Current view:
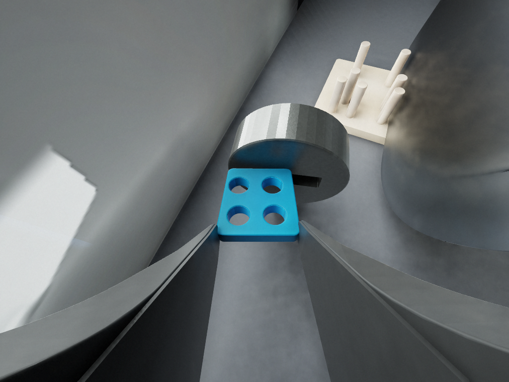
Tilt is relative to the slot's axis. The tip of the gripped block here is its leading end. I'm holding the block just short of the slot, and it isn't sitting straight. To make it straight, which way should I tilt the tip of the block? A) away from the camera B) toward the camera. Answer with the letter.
B
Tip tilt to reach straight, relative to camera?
10° toward the camera.
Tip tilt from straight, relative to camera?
10° away from the camera.
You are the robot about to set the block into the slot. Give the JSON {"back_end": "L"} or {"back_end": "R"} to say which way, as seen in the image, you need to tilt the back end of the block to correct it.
{"back_end": "L"}
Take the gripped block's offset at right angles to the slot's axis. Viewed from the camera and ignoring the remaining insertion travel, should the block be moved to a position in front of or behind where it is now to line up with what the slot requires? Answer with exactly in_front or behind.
behind
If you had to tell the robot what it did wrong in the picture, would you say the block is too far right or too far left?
I'd say it's too far left.
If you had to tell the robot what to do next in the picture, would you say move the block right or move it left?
I'd say move it right.
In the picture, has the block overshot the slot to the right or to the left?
It has overshot to the left.
